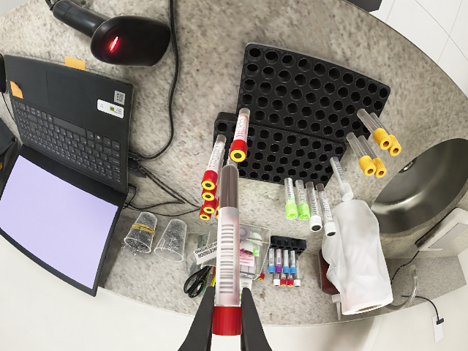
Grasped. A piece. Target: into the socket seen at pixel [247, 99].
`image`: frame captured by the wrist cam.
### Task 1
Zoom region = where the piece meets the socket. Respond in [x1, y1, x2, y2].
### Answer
[110, 60, 280, 230]
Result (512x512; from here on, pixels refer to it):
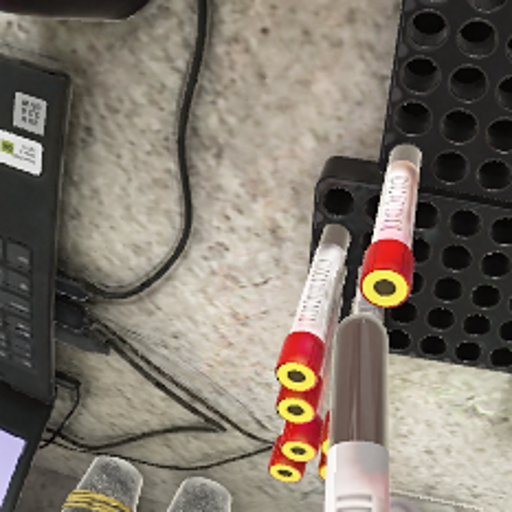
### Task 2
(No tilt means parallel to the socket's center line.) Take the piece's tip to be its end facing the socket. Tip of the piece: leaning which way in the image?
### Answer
Left
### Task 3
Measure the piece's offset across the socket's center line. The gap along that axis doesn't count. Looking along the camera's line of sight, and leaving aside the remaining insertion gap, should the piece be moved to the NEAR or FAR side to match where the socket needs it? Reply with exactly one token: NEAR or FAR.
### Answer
NEAR
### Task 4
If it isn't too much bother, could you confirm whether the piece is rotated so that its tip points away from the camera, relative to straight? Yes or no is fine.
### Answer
No
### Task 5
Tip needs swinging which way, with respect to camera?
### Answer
Away from the camera.
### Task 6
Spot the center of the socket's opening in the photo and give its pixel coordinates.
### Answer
(413, 118)
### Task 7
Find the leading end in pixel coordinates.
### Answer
(361, 318)
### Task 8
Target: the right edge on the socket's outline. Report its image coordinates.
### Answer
(430, 122)
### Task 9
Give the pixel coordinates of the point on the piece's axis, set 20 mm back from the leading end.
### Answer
(359, 391)
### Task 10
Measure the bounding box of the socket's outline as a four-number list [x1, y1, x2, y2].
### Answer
[395, 102, 430, 134]
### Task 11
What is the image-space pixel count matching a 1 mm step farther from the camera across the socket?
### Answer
2.4
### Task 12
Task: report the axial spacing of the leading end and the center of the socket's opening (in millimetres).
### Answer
114.3
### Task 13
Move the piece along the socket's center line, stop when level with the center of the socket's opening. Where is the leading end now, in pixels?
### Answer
(398, 128)
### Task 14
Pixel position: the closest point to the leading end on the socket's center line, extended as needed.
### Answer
(385, 305)
